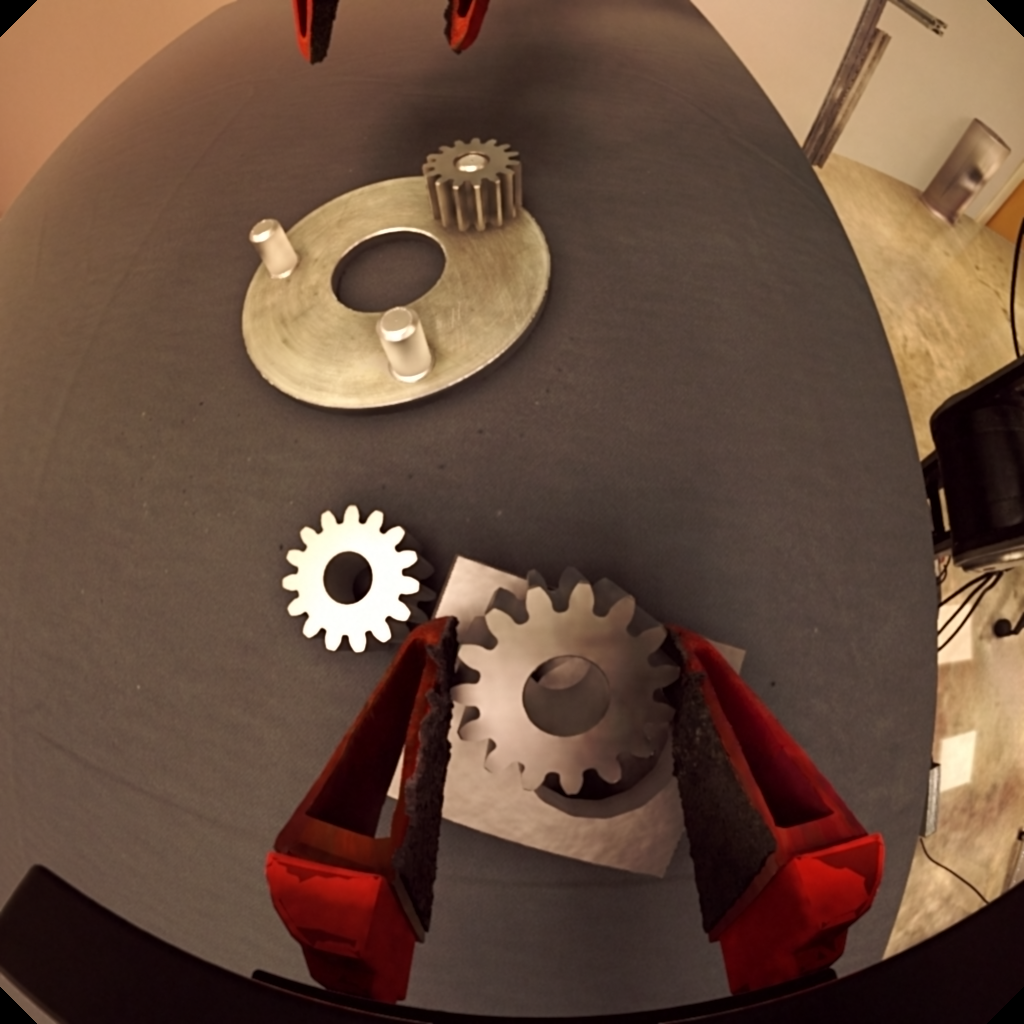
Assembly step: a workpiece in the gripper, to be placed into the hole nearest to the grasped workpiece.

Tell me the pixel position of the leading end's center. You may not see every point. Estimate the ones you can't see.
(557, 657)

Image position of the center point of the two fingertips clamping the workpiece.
(558, 649)

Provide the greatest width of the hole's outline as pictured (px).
175

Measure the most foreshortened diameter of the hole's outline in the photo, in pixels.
162

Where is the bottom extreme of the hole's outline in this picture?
(601, 819)

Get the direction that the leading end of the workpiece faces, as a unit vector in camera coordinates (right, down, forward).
[0.03, 0.01, 1.00]

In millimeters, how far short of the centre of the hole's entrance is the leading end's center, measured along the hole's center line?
7 mm

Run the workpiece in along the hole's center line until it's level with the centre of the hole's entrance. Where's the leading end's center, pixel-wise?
(555, 656)

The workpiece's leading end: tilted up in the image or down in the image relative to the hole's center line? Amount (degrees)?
14 deg up

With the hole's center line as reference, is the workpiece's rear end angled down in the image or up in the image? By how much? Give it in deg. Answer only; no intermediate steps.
14 deg down

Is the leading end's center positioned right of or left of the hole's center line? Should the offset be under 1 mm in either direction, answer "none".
Left

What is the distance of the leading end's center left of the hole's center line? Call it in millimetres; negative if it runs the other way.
11

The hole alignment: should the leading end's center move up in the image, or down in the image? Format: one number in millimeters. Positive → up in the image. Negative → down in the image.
-21

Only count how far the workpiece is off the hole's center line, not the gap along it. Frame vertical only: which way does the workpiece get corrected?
Toward the bottom
